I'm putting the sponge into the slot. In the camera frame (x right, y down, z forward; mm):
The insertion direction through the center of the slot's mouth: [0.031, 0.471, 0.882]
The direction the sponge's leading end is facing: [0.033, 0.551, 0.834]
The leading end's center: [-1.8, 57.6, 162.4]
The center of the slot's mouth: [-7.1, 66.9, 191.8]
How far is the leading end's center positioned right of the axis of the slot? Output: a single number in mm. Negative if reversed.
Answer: 6.3
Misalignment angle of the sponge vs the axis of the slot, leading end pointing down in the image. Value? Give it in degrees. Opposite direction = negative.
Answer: 5
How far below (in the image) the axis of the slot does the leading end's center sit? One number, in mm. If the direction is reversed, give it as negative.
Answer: 5.6
